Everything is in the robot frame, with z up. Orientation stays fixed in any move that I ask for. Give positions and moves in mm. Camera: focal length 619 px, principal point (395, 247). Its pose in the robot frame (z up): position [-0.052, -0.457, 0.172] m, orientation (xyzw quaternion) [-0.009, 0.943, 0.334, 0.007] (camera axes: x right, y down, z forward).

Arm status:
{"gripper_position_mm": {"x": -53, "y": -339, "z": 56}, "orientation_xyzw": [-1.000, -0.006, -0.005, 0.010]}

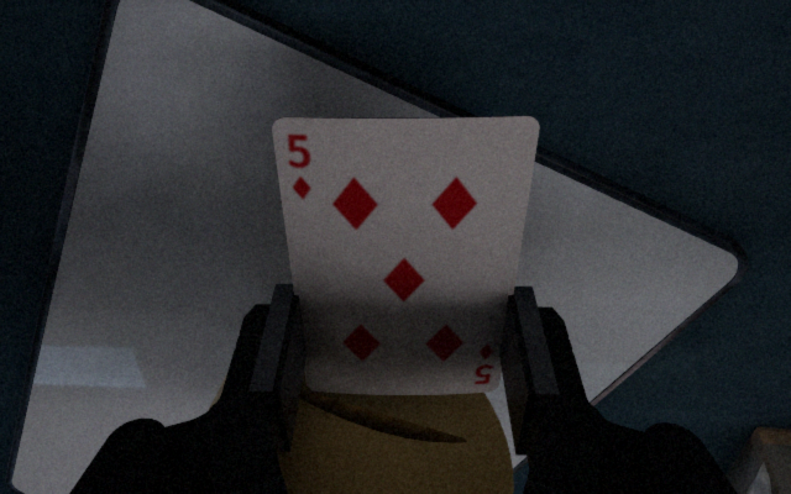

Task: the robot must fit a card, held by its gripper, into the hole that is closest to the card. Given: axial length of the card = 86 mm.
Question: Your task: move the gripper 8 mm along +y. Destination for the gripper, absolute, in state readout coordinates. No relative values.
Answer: {"x": -53, "y": -331, "z": 56}
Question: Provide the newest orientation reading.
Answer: [-1.000, -0.006, -0.005, 0.010]
